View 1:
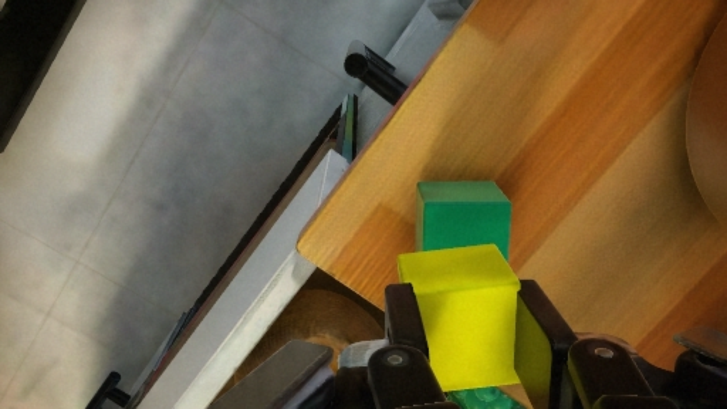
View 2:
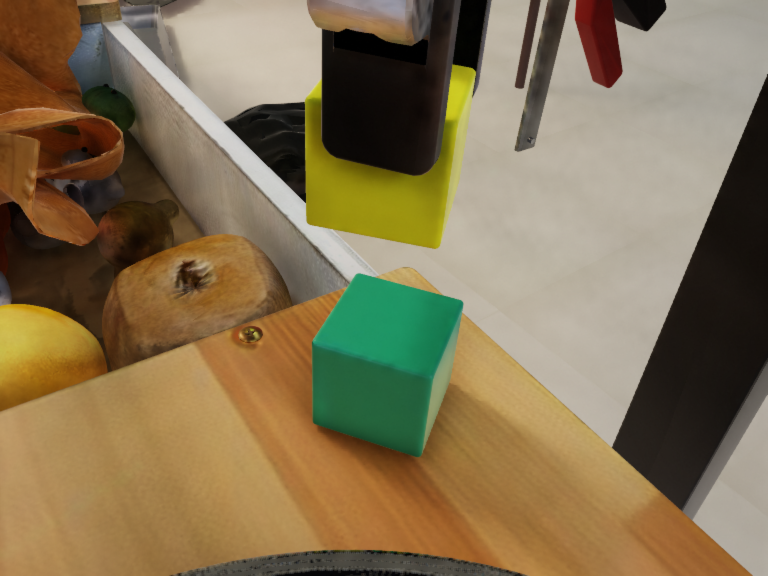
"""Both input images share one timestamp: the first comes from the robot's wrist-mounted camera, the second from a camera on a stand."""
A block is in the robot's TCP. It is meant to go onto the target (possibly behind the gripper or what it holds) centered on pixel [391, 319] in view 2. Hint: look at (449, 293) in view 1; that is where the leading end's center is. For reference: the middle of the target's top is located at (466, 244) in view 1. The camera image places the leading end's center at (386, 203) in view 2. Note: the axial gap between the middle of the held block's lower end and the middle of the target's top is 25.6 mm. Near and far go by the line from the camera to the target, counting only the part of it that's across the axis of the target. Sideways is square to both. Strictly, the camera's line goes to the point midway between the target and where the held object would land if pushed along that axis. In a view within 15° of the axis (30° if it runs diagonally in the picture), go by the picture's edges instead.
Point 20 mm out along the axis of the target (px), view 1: (477, 267)
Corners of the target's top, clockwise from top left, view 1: (424, 203), (512, 202), (507, 283), (422, 284)
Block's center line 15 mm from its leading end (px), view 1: (457, 315)
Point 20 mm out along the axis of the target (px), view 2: (397, 251)
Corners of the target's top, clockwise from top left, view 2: (357, 270), (464, 299), (432, 377), (310, 341)
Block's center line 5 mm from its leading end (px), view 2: (388, 184)
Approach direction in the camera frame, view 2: [-0.06, 0.78, 0.63]
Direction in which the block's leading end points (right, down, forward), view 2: [-0.06, 0.77, 0.64]
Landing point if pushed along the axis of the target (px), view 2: (380, 290)
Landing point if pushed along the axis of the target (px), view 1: (438, 261)
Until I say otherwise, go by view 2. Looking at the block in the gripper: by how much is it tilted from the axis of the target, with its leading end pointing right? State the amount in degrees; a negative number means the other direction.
0
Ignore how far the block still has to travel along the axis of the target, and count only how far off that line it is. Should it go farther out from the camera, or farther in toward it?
Farther in toward the camera, 11 mm.
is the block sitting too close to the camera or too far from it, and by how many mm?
too far from the camera, 11 mm
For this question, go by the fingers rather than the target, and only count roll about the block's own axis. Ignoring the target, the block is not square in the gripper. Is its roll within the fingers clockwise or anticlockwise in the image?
Anticlockwise
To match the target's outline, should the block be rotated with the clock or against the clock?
with
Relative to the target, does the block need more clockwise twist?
Yes.
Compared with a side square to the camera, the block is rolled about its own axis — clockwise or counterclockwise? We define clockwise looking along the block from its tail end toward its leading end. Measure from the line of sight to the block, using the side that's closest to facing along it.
Clockwise
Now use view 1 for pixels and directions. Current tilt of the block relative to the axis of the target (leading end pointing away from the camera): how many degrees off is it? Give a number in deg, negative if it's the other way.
0
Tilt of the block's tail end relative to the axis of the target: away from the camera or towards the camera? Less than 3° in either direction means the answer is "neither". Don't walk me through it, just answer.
neither
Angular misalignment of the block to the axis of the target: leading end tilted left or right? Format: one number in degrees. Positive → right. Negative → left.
-1
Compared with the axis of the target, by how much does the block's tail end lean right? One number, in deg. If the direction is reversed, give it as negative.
+1
